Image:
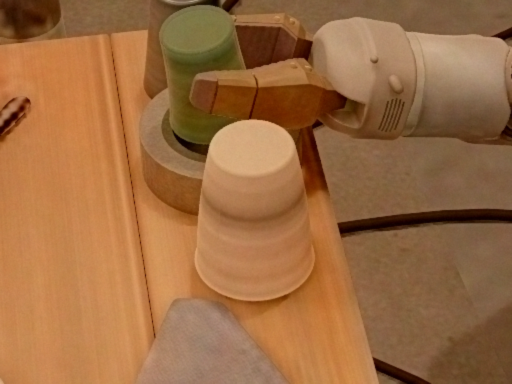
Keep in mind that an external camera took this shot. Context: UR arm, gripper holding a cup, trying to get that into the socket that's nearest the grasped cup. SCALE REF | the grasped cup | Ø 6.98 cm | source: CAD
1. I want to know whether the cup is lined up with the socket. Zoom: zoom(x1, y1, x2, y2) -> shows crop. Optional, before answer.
zoom(110, 0, 340, 230)
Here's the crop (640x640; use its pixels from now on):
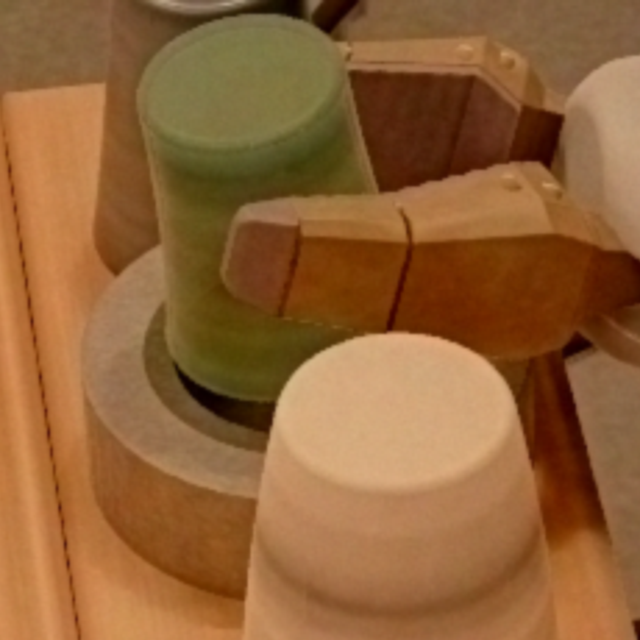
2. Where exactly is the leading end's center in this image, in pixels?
(291, 317)
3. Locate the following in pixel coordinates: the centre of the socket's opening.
(307, 346)
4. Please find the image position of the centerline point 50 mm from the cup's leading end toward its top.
(261, 177)
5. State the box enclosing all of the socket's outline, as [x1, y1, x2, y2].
[173, 261, 440, 435]
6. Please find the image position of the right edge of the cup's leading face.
(417, 299)
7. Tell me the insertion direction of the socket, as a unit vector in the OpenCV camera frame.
[0.01, 0.73, 0.68]
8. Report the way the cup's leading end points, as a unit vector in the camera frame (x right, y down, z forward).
[0.14, 0.71, 0.69]
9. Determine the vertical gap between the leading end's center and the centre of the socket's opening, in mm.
6.5 mm
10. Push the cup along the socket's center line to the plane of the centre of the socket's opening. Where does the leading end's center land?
(292, 335)
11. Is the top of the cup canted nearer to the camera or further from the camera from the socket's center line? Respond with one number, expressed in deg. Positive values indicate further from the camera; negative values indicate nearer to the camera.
-1
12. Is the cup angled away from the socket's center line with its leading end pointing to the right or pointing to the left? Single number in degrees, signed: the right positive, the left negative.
+8
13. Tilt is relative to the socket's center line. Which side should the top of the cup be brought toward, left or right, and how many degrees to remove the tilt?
Right, 8°
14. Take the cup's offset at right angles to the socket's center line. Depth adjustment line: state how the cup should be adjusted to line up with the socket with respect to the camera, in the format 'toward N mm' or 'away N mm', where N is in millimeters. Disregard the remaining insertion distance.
toward 5.1 mm
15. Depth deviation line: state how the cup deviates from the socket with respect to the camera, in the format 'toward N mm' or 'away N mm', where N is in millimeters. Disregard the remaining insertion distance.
away 5.1 mm
